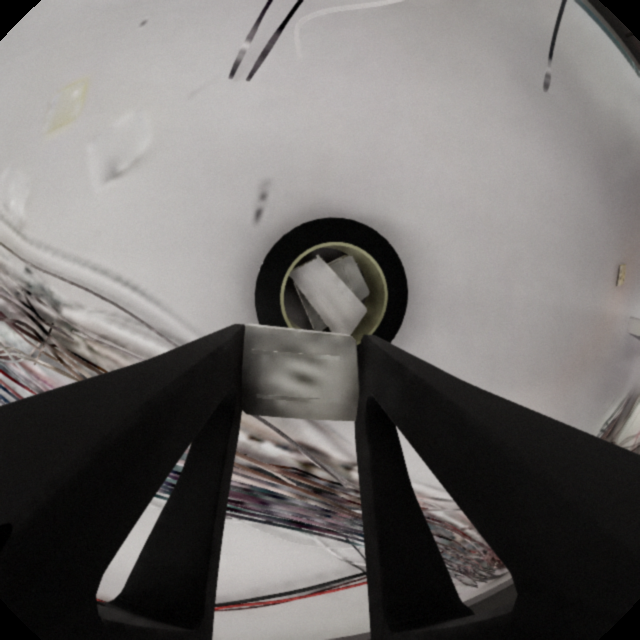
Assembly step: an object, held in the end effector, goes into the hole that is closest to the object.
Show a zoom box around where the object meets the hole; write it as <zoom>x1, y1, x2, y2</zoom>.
<zoom>100, 200, 430, 530</zoom>
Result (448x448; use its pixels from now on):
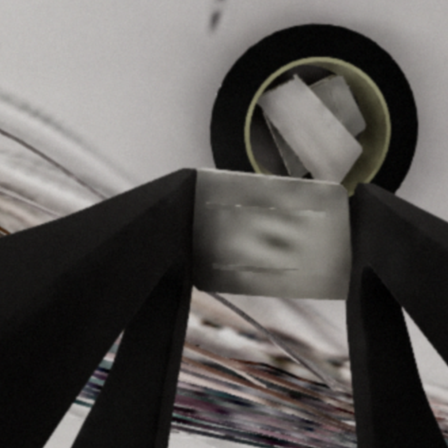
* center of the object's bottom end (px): (272, 229)
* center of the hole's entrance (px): (320, 133)
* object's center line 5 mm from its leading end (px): (273, 234)
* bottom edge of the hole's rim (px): (320, 201)
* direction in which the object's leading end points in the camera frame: [-0.09, -0.02, 1.00]
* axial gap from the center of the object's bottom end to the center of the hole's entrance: 32.1 mm
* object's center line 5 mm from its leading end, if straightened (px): (276, 239)
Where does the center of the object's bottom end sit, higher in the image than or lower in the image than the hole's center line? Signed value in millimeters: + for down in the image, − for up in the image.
+13.2
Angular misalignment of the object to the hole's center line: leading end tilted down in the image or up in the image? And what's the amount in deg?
down, 11°
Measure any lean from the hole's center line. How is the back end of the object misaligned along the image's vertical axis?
Tilted up
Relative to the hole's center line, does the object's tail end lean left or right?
left
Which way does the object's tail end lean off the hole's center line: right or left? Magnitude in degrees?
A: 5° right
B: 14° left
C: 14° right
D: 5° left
D
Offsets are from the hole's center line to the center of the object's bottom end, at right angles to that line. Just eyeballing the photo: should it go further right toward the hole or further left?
It should go further right.
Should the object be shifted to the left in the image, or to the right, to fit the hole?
It should be shifted to the right.
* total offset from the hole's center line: 21.2 mm
